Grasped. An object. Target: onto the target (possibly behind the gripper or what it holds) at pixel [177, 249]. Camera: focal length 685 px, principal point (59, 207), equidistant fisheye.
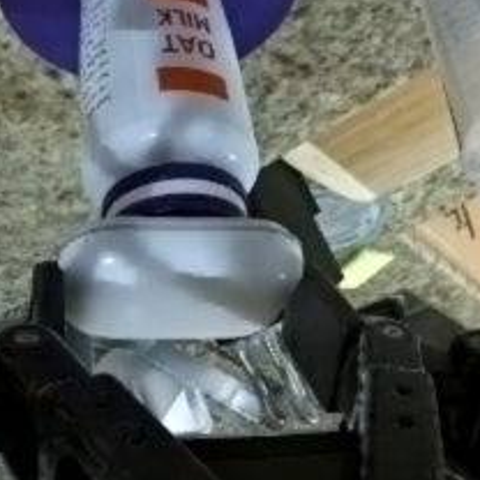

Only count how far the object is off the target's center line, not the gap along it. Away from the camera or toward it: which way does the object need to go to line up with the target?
away

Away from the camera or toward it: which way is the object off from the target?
toward

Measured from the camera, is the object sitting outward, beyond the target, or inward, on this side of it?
Inward
